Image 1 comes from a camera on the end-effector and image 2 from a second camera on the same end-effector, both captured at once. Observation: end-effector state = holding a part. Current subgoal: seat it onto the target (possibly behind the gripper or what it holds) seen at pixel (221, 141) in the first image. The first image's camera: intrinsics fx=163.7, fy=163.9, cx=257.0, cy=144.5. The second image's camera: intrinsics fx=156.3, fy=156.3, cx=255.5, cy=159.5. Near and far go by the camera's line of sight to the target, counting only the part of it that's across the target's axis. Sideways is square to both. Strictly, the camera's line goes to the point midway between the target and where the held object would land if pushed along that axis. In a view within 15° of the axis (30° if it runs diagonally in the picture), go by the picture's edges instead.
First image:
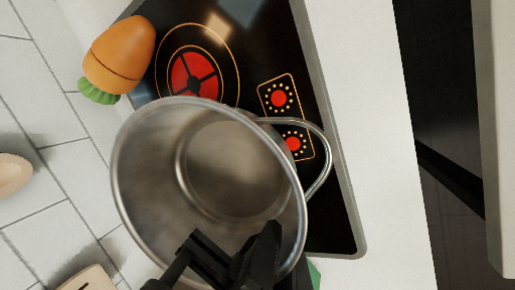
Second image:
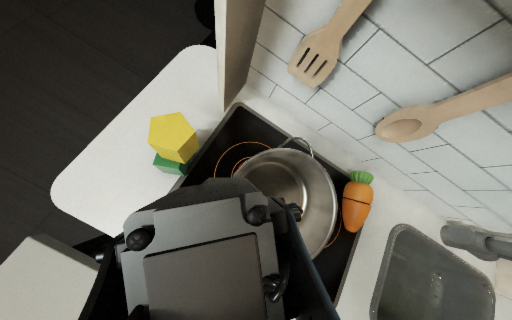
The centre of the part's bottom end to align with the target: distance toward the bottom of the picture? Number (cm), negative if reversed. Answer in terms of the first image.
-2.71
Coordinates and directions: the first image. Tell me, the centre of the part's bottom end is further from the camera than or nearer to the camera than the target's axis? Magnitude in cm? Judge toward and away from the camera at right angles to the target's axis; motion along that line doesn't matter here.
0.26 cm nearer
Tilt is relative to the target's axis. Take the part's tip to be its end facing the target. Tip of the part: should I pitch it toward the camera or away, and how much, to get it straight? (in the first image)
Toward, 8.6°
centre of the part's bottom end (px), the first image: (231, 172)
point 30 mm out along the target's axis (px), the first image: (201, 153)
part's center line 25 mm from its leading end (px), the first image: (217, 186)
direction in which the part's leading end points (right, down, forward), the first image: [0.25, -0.24, 0.94]
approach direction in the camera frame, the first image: [0.35, -0.33, 0.88]
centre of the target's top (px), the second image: (283, 199)
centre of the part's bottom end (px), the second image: (269, 198)
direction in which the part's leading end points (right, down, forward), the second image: [-0.20, 0.04, 0.98]
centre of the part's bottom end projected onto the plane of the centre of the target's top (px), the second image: (265, 197)
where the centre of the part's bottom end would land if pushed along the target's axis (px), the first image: (240, 163)
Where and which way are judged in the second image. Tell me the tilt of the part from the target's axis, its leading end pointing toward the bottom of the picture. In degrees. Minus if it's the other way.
-8.6
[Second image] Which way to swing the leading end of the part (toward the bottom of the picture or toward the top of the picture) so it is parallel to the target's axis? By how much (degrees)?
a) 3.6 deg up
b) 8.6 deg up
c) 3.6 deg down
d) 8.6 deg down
d
